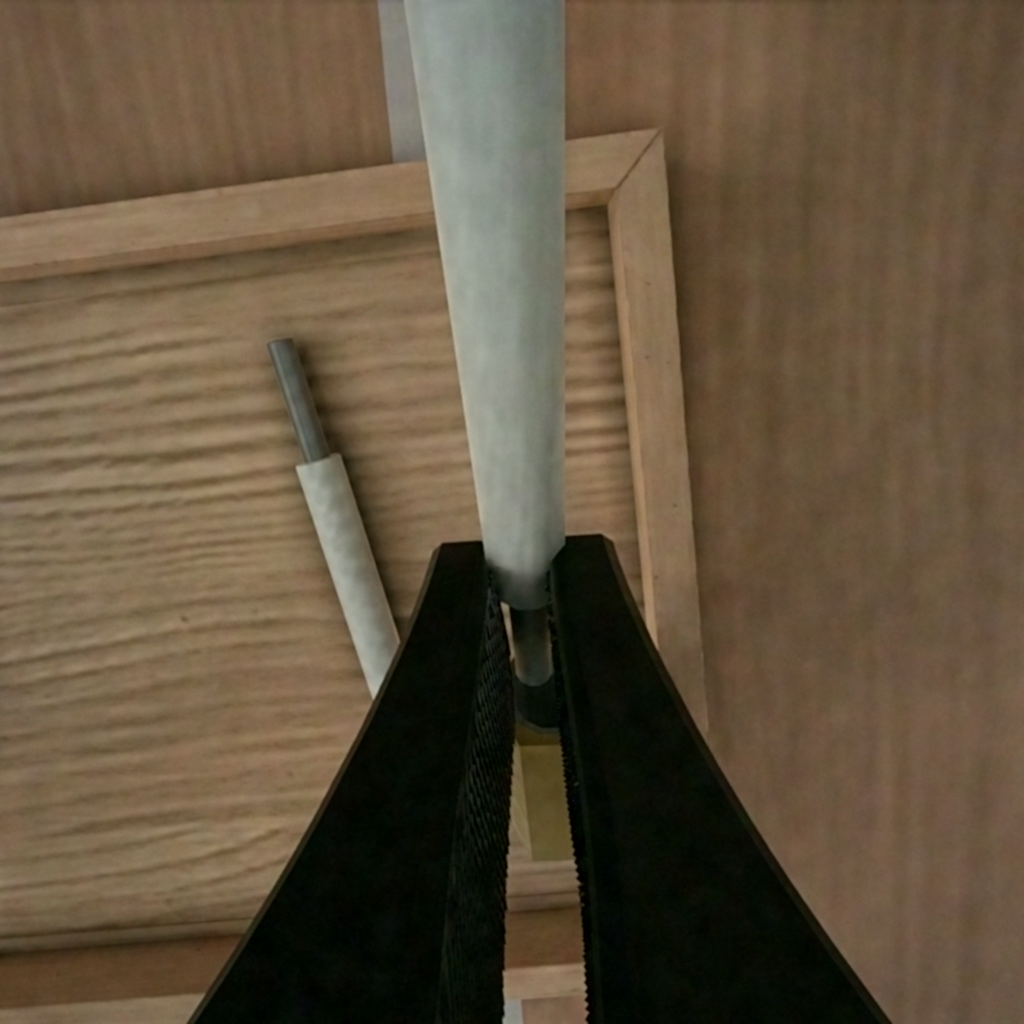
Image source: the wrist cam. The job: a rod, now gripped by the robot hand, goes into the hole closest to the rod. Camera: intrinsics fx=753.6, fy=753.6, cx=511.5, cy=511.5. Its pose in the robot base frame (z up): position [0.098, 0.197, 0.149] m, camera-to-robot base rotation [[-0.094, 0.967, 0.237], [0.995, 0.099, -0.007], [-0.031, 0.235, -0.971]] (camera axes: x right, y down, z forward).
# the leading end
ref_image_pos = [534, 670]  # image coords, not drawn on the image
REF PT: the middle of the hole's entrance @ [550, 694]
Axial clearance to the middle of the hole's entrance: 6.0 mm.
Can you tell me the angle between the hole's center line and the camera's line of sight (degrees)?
30
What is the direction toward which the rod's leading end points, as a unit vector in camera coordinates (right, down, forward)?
[0.06, 0.61, 0.79]
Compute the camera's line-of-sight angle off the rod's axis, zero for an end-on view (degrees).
26
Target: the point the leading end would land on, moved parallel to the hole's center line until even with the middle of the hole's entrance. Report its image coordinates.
[535, 694]
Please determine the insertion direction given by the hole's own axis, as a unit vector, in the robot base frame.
[0.83, 0.12, -0.54]
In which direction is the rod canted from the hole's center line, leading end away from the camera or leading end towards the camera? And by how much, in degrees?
6° away
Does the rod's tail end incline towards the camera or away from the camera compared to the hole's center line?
towards
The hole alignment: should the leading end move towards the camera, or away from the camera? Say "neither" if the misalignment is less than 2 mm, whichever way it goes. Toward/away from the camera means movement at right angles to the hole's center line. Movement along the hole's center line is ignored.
neither
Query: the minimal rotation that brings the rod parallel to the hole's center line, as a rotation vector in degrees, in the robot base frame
[1, -6, 0]
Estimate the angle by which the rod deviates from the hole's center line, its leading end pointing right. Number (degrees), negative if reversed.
0
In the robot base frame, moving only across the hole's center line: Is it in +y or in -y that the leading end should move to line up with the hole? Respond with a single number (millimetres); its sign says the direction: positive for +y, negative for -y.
2.0
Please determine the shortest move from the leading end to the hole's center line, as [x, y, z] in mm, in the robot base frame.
[-0.2, 2.0, 0.1]
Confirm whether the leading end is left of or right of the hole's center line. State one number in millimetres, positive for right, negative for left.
-2.0
